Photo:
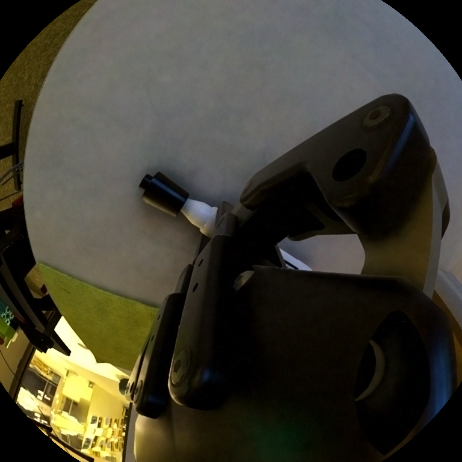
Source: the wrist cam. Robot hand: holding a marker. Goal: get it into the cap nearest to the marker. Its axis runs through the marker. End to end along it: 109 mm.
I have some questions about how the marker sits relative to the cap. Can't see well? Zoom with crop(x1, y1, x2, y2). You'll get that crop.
crop(140, 150, 240, 250)
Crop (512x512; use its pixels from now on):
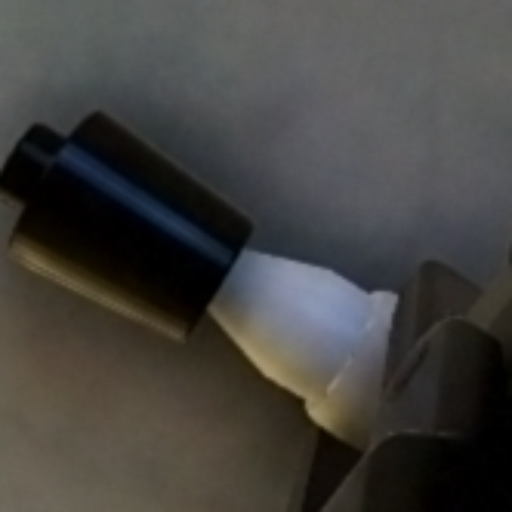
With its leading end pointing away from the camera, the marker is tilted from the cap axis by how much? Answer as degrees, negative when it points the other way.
0.5
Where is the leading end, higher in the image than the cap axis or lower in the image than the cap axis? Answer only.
Higher
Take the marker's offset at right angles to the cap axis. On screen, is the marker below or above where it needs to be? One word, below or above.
above
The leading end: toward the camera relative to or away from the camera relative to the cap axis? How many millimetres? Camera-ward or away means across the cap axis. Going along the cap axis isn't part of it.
Hard to tell from this view: somewhere between 8 mm toward and 20 mm away. A closer look or another angle would help.
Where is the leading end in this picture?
(224, 278)
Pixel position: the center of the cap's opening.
(218, 282)
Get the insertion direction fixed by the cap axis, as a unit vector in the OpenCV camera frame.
[-0.80, -0.49, -0.33]
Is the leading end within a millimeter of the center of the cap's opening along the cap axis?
Yes
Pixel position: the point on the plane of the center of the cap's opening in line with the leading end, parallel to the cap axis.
(222, 276)
